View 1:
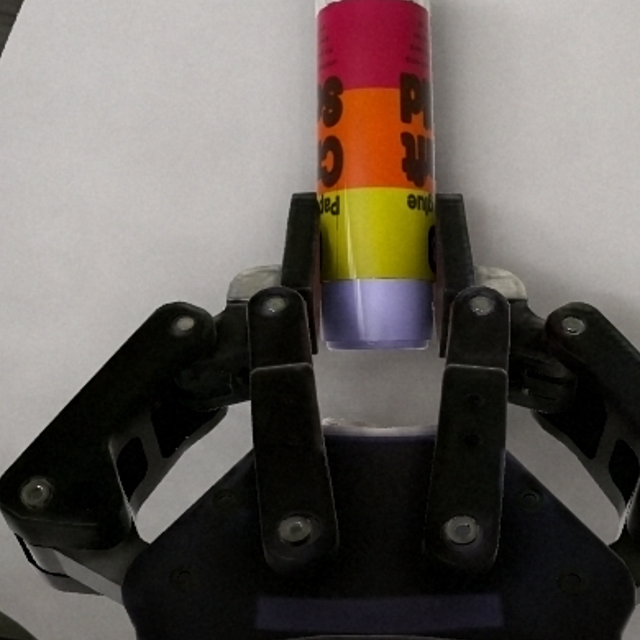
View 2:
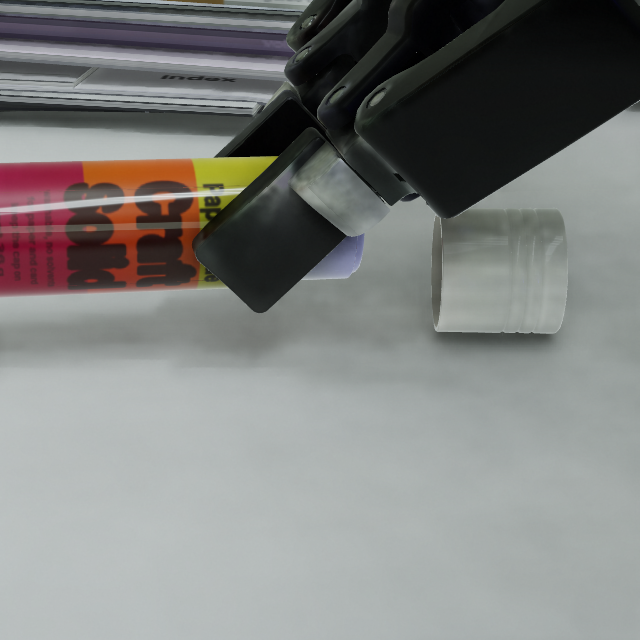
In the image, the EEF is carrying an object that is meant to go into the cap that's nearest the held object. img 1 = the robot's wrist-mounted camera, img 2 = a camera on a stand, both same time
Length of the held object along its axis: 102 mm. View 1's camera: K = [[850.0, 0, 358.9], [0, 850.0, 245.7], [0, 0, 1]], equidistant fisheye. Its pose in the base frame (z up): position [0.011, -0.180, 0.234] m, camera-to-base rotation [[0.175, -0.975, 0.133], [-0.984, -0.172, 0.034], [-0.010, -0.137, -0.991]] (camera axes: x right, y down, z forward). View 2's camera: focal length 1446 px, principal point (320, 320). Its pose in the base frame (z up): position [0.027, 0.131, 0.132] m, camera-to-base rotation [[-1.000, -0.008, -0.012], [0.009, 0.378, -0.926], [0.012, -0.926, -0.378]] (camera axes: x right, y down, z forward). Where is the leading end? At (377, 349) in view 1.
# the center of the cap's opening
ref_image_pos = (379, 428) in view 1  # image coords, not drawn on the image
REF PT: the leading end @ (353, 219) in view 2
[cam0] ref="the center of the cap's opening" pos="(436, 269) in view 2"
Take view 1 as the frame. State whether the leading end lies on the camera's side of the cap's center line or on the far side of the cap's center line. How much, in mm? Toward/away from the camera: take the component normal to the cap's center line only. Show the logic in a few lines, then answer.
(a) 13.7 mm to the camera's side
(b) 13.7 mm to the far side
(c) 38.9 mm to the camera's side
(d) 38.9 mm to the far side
View 1: leading end at (377, 349), cap at (379, 428)
View 2: leading end at (353, 219), cap at (436, 269)
Let g be the gap along the axis, d the offset away from view 1's camera, and s the offset to the right in view 1
s ≈ -3.8 mm
In view 1 it looks 18.8 mm out along the axis: 1.0 g + 0.07 d = 18.8
In view 2 it looks -11.4 mm across the axis (down is positive): 0.93 d - 0.36 s = -11.4
Solving: g = 19.8 mm, d = -13.7 mm
Final answer: a

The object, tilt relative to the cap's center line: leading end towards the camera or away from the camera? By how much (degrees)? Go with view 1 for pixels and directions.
1 degree away

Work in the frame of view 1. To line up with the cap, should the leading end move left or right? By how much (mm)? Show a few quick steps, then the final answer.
Leading end at (377, 349), cap at (379, 428)
Gap along the axis ≈ 19.8 mm
Pushed straight in, it lands at (363, 429)
Its miss has a component of 15.1 px left
Scale that way ≈ 4.02 px/mm
Offset = 15.1 / 4.02 = 3.8 mm
Final answer: 3.8 mm right

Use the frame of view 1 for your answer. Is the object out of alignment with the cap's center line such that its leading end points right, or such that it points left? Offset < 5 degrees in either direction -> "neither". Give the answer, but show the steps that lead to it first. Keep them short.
Leading end at (377, 349)
50 mm back along its center line: (375, 146)
If it were straight, that would be at (412, 150)
The difference has a component of 37.4 px left
At about 4.02 px/mm, that's 37.4 / 4.02 = 9.3 mm
Its rear end leans asin(9.3 / 50) = 11° that way, so its leading end points right
Final answer: right
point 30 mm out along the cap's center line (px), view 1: (399, 314)
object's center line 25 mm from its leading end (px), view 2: (244, 222)
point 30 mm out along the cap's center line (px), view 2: (308, 268)
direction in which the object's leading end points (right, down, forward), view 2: [0.98, -0.05, 0.19]
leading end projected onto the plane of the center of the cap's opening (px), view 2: (440, 219)

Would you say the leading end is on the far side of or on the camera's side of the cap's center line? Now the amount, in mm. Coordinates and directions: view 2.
8.3 mm to the camera's side

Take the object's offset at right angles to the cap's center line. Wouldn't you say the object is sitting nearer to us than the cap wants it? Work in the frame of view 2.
Yes
